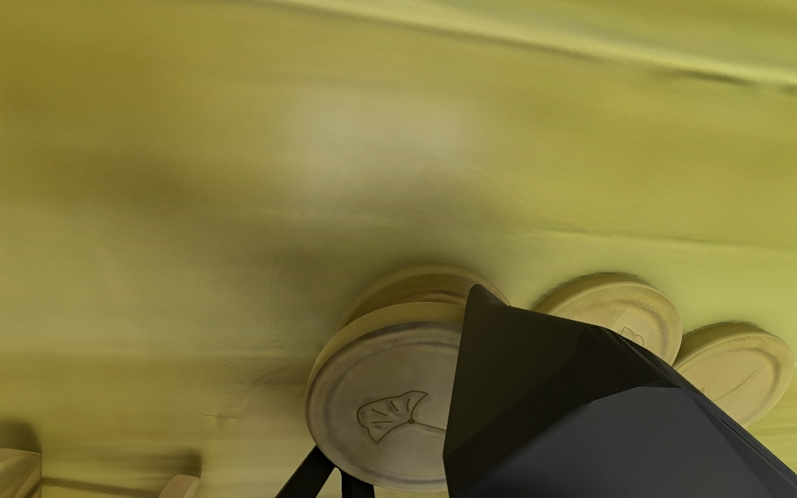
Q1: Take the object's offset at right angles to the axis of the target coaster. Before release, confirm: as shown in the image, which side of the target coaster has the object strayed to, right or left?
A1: Left
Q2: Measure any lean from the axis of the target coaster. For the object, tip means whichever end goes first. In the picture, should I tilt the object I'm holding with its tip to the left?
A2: Yes
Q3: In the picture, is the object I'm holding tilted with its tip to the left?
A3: No
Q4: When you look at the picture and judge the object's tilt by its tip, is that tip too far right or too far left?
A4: The tip is too far right.
